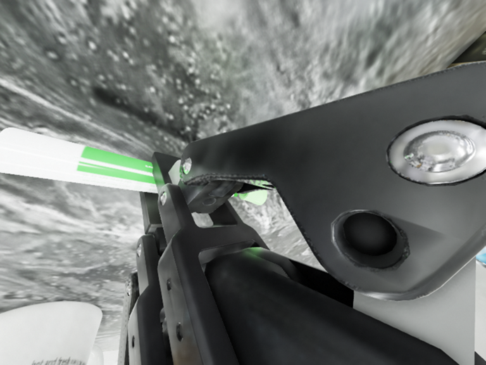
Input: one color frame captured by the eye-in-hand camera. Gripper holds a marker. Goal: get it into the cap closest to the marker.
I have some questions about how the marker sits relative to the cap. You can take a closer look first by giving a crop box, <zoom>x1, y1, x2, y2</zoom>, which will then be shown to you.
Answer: <zoom>200, 140, 300, 240</zoom>
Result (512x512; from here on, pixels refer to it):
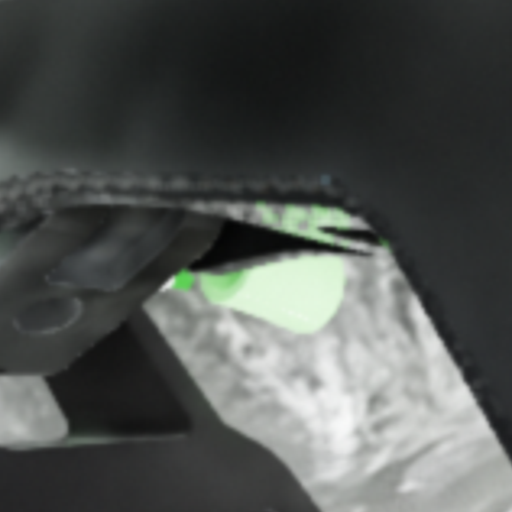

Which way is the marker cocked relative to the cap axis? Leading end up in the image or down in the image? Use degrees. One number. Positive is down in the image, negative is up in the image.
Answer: -5

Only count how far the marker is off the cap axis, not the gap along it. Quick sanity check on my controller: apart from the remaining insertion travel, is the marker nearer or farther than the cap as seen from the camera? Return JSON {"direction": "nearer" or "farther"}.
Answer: {"direction": "nearer"}

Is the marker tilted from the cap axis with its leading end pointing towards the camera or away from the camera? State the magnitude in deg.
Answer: Away, 10°

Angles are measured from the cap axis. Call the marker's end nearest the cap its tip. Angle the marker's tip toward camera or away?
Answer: toward

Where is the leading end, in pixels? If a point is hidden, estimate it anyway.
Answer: [187, 279]

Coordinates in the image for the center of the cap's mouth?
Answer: [226, 258]

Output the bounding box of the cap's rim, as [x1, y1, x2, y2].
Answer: [205, 225, 249, 291]

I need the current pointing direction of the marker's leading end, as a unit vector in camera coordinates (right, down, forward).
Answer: [0.70, 0.20, 0.69]

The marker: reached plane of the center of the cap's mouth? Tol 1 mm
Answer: No

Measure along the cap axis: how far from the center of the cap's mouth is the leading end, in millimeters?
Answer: 8 mm

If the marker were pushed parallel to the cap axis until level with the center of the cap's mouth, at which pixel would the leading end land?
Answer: [223, 291]

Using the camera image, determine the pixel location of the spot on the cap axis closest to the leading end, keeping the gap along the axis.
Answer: [191, 245]

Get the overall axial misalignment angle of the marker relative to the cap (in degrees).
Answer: 11°
